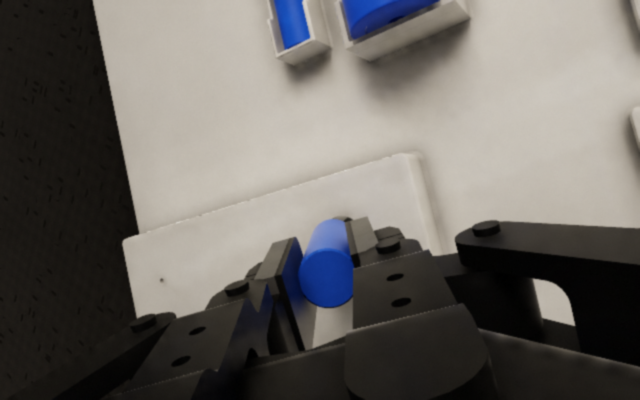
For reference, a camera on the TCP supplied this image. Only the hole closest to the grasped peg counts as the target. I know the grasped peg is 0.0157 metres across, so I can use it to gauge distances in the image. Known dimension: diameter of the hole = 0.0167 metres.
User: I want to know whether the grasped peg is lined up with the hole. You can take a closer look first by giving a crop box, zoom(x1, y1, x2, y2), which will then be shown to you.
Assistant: zoom(170, 90, 440, 360)
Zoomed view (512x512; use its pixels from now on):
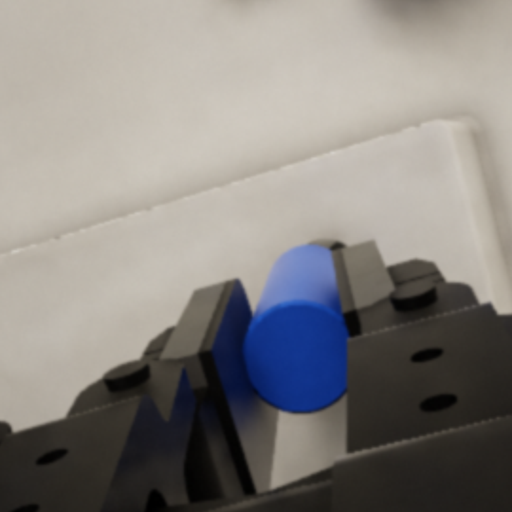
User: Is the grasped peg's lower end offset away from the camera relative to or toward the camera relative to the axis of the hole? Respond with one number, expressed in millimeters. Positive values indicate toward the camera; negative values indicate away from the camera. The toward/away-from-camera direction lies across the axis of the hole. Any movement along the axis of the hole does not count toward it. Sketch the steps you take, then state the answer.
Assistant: Leading end at [309, 286], hole at [326, 283]
Gap along the axis ≈ 6.4 mm
Pushed straight in, it lands at [325, 282]
Its miss has a component of 0.8 px away from the camera
Scale that way ≈ 4.61 px/mm
Offset = 0.8 / 4.61 = 0.2 mm
Answer: -0.2
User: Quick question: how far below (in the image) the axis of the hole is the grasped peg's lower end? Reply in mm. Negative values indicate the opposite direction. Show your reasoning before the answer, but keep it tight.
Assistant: Leading end at [309, 286], hole at [326, 283]
Gap along the axis ≈ 6.4 mm
Pushed straight in, it lands at [325, 282]
Its miss has a component of 1.4 px up in the image
Scale that way ≈ 5.25 px/mm
Offset = 1.4 / 5.25 = 0.3 mm
Answer: -0.3
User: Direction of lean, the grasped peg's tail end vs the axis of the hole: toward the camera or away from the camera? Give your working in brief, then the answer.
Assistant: Leading end at [309, 286]
30 mm back along its center line: [304, 324]
If it were straight, that would be at [219, 307]
The difference has a component of 67.8 px toward the camera
At about 5.41 px/mm, that's 67.8 / 5.41 = 12.5 mm
Its tail end leans asin(12.5 / 30) = 25° that way, so its leading end points away from the camera
Answer: Toward
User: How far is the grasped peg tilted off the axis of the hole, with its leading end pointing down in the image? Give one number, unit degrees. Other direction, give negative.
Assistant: -11
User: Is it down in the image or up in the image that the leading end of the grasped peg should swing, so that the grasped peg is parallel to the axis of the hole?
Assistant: Down
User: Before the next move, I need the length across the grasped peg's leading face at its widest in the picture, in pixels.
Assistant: 85 px
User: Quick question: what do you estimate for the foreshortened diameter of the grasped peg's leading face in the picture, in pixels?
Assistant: 83 px
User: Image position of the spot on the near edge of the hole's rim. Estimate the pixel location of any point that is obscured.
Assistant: [365, 274]
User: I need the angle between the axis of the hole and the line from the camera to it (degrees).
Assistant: 28°
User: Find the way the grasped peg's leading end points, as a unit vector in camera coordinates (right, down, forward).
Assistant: [0.05, -0.12, 0.99]
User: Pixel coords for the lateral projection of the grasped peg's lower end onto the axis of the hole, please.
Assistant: [310, 287]
